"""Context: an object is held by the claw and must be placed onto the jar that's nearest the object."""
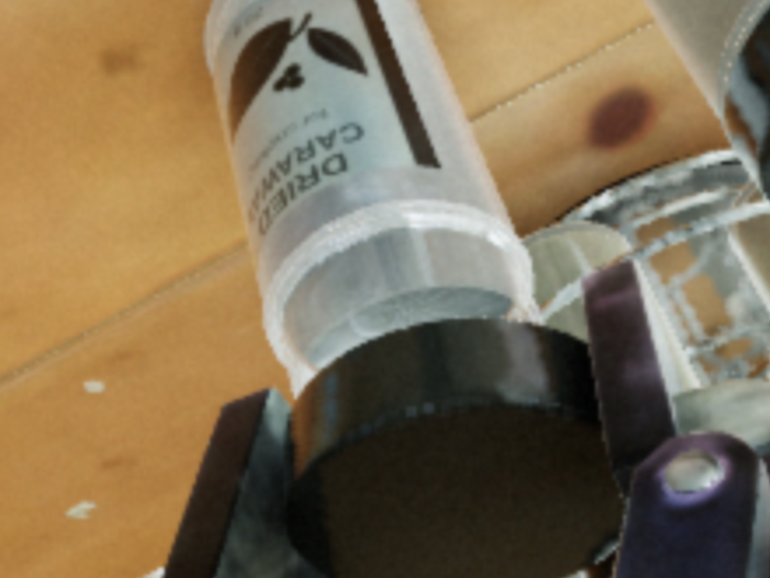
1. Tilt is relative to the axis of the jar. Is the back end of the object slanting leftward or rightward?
It slants leftward.

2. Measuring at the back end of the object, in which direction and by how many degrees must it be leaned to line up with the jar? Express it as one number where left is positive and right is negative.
-9°

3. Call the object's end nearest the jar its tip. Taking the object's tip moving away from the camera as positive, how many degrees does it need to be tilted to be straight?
-6°

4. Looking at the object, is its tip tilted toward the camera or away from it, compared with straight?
away

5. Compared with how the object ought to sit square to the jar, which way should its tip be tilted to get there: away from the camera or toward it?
Toward it

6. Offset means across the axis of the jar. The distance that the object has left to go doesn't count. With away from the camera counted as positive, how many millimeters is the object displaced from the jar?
-17 mm

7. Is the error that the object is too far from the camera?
No

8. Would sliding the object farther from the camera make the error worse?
No
